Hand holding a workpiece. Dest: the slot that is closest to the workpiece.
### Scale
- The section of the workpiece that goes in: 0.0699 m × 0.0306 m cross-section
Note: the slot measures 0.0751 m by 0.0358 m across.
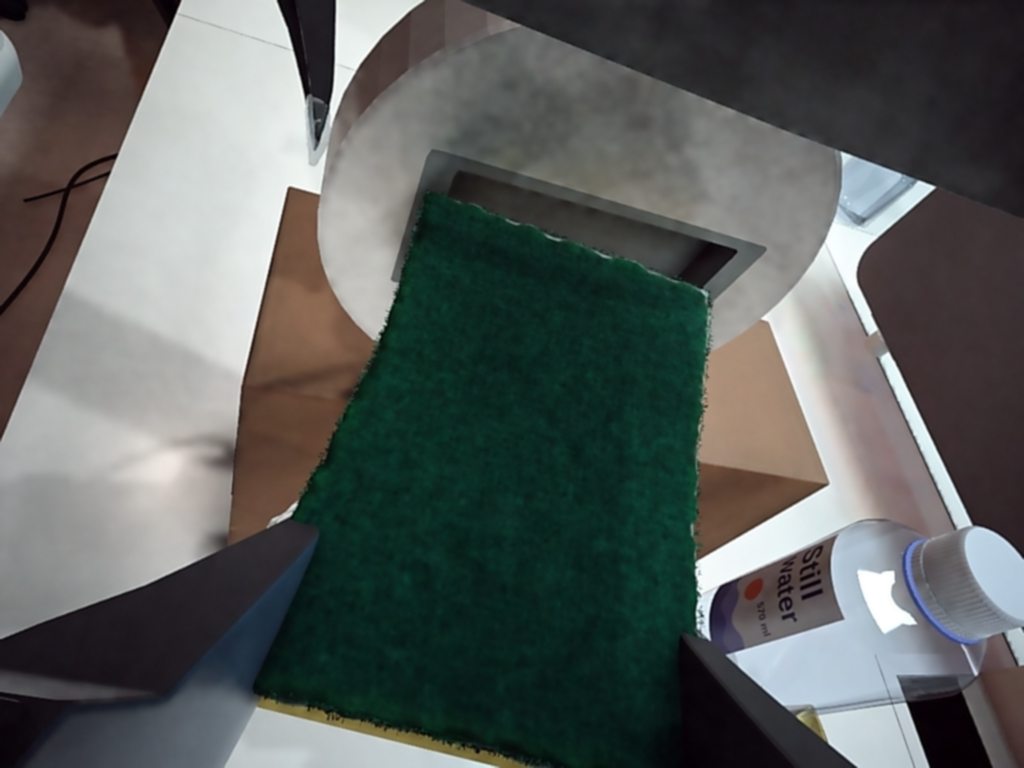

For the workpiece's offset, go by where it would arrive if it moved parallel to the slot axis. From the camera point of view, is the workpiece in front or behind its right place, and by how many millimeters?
In front, 4.7 mm
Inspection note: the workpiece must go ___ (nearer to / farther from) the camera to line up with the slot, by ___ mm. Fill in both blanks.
Farther from, 4.7 mm
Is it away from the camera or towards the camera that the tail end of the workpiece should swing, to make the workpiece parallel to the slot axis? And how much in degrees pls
5° away
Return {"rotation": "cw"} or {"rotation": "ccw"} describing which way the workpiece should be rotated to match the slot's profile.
{"rotation": "cw"}
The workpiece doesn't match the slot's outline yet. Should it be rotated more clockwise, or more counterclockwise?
It should be rotated more clockwise.
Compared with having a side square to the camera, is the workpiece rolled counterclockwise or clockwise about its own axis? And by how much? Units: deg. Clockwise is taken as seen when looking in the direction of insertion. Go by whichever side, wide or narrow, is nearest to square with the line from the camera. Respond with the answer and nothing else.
10° clockwise
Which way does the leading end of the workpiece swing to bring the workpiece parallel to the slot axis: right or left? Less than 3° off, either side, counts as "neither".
left
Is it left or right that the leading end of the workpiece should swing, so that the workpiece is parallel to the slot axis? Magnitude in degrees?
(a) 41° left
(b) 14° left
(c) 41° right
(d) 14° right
b
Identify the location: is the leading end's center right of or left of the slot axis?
left
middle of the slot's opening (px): x=576, y=263
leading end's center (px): x=552, y=278
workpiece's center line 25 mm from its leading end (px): x=534, y=359
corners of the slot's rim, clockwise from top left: x=458, y=168, x=739, y=250, x=660, y=332, x=414, y=277
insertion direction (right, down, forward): [-0.06, -0.84, 0.54]
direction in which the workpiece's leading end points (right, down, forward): [0.19, -0.80, 0.56]
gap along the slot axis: 7.7 mm
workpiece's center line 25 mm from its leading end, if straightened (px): x=562, y=363
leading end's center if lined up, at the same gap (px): x=579, y=286
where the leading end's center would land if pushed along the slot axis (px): x=549, y=255
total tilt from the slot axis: 15°
